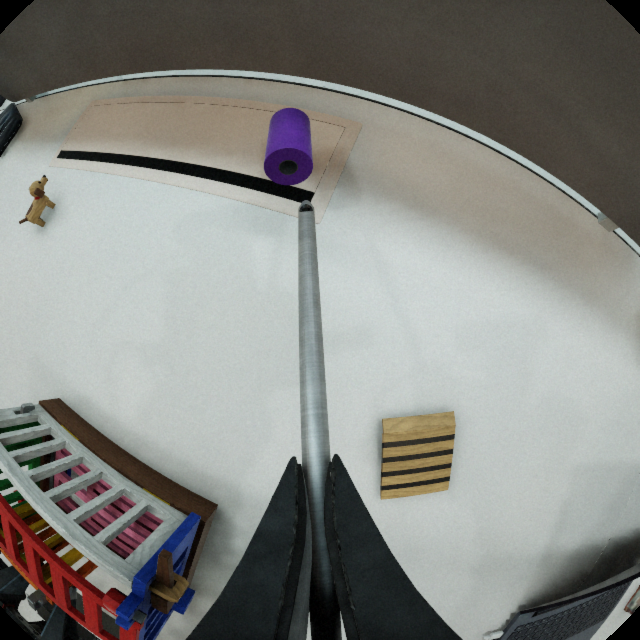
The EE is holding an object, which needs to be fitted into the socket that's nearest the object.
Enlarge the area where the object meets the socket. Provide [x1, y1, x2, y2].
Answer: [220, 130, 360, 270]
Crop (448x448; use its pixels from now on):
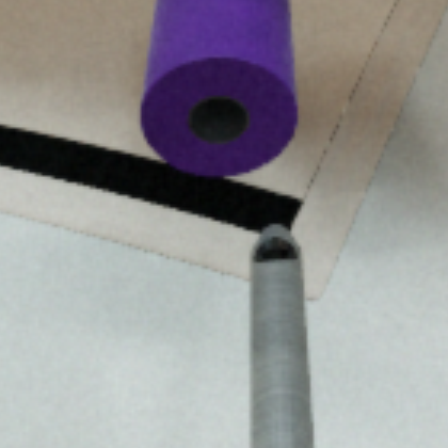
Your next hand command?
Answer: Swing the object's back end 11 degrees further from the camera, pivoting on its leading end. Shift the object 9.6 mm to the left and 1.9 mm further from the camera. Then guide it straight in.
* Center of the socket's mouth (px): [218, 120]
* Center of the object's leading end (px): [275, 235]
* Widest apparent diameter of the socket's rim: 57 px
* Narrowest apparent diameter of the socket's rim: 44 px
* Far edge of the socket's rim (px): [219, 141]
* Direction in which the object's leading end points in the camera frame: [-0.05, -0.82, 0.57]
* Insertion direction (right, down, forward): [-0.05, -0.91, 0.40]
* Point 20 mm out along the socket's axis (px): [216, 187]
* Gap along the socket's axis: 34.5 mm
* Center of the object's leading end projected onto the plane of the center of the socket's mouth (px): [271, 111]
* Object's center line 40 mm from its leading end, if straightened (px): [283, 438]
